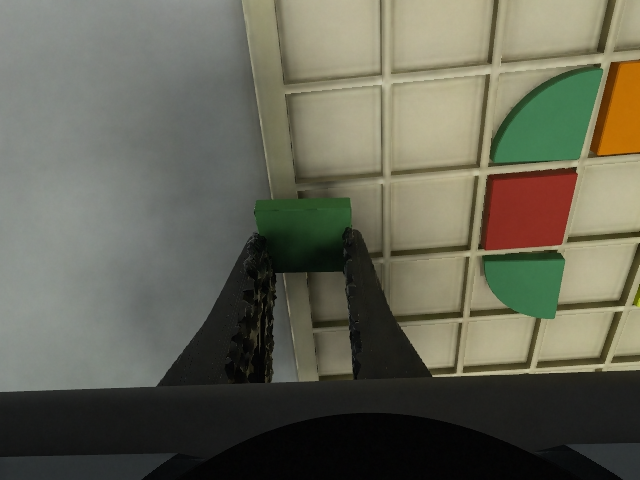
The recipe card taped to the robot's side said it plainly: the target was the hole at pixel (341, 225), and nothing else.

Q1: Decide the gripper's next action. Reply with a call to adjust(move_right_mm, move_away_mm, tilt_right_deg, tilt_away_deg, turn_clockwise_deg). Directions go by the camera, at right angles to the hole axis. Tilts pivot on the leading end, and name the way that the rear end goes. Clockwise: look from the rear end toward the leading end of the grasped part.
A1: adjust(11.0, 6.5, 1, -16, -2)
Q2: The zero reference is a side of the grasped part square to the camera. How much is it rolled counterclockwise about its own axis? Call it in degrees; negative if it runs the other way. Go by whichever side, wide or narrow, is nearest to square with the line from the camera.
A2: +6
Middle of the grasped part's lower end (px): (306, 231)
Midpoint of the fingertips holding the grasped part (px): (306, 240)
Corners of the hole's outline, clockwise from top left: (295, 190), (383, 183), (384, 257), (304, 263)
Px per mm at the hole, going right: 3.0
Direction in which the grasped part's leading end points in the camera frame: [0.01, -0.72, 0.70]
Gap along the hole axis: 16 mm
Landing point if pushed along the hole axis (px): (307, 208)
